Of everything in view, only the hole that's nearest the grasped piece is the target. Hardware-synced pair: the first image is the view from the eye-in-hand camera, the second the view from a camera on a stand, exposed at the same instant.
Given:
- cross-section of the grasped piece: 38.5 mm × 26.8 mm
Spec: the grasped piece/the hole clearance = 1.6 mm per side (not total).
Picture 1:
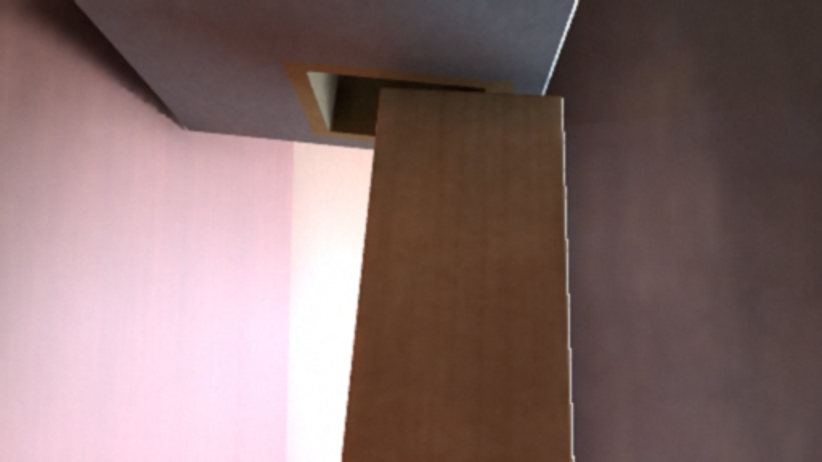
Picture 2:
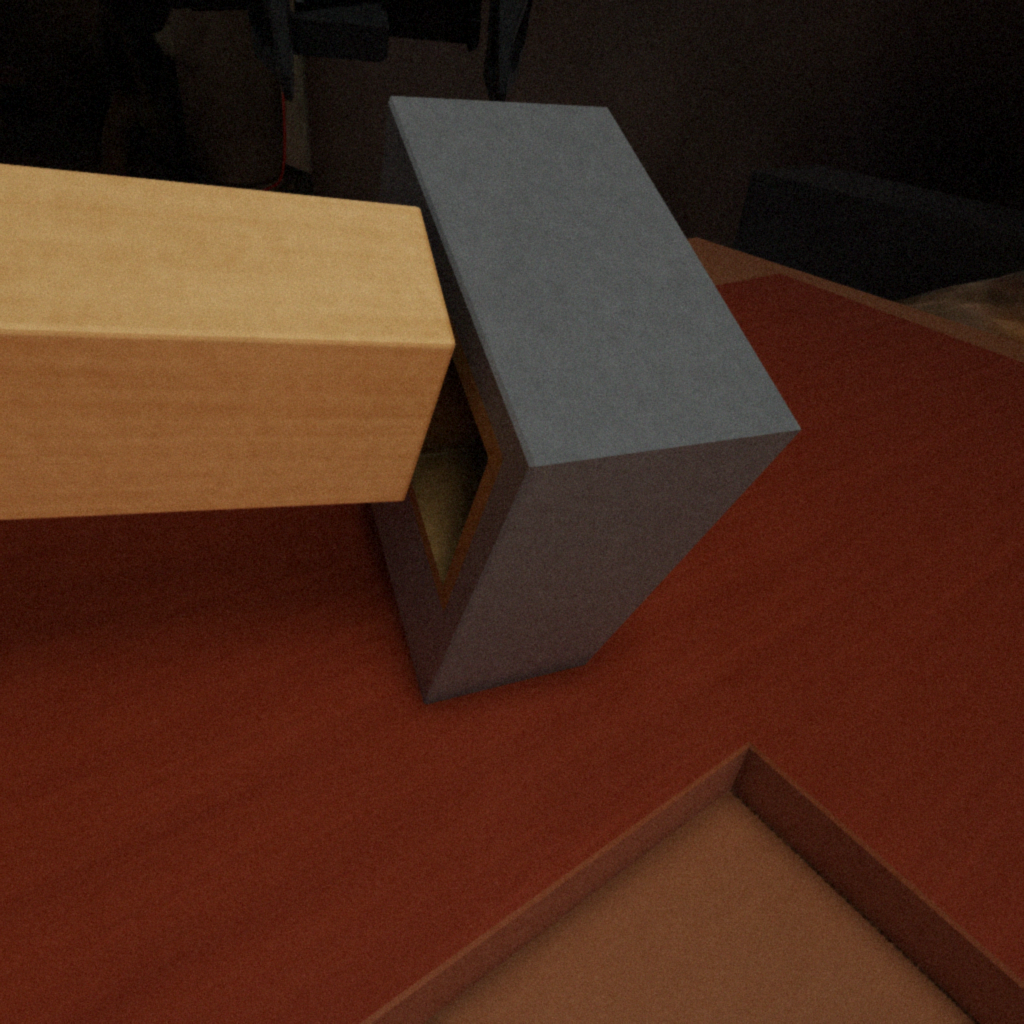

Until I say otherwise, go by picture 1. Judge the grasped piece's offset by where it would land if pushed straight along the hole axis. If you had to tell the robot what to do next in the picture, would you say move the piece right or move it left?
I'd say move it left.
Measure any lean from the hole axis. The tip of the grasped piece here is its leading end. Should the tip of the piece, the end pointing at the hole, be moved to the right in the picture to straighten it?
Yes
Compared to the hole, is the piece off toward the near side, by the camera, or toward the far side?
Toward the near side, 7.8 mm.
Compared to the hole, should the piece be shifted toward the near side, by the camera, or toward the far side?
Toward the far side, 7.8 mm.
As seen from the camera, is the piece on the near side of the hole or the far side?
near
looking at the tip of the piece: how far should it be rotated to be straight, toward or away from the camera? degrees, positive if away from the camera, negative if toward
-5°
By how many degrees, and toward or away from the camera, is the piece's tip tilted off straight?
5 degrees, away from the camera.
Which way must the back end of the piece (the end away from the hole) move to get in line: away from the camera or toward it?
Away from the camera
